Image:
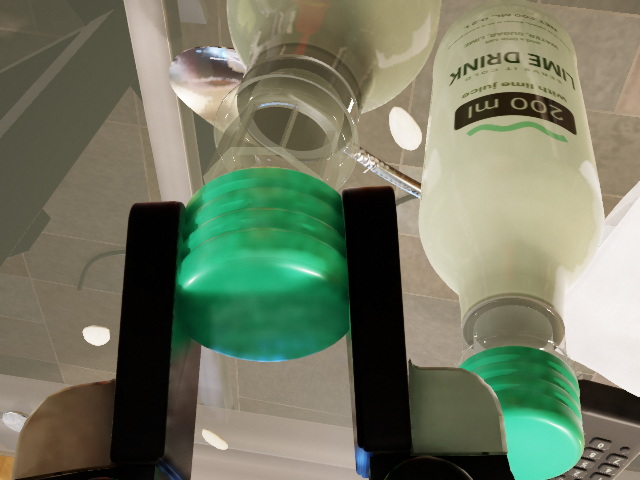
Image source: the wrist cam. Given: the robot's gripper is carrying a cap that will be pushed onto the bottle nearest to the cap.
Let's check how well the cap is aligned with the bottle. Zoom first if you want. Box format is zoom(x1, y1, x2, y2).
zoom(140, 90, 400, 350)
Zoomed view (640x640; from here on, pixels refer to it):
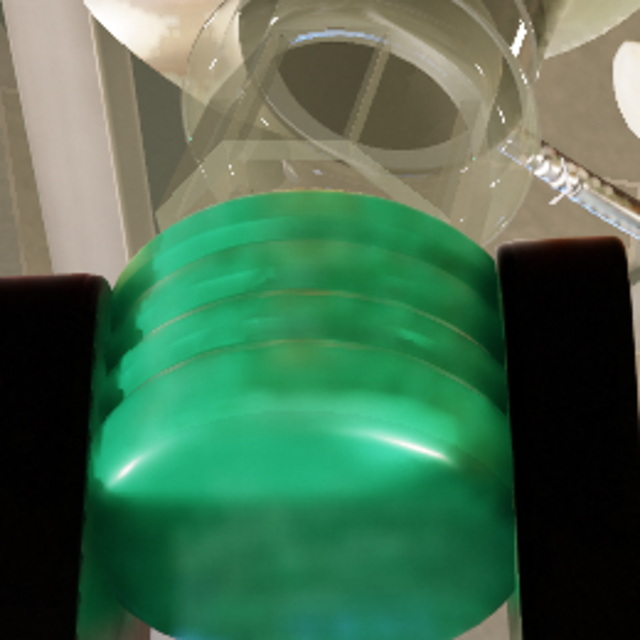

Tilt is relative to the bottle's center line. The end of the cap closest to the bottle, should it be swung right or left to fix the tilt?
It should be swung right.

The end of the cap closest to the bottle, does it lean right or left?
It leans left.

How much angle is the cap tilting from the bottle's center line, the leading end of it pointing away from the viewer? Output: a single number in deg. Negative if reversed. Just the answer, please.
-4

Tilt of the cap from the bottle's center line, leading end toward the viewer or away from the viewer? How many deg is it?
Toward, 4 degrees

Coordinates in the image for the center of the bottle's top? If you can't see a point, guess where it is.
(309, 265)

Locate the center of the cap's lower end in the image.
(318, 333)

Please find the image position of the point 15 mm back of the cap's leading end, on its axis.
(310, 532)

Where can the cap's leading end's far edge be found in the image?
(270, 458)

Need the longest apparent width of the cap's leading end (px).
422 px

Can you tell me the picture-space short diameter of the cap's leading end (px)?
283 px

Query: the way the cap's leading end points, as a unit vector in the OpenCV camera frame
[-0.02, -0.76, 0.65]

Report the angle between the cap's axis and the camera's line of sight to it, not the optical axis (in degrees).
48 degrees

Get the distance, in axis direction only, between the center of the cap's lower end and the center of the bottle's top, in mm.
6 mm
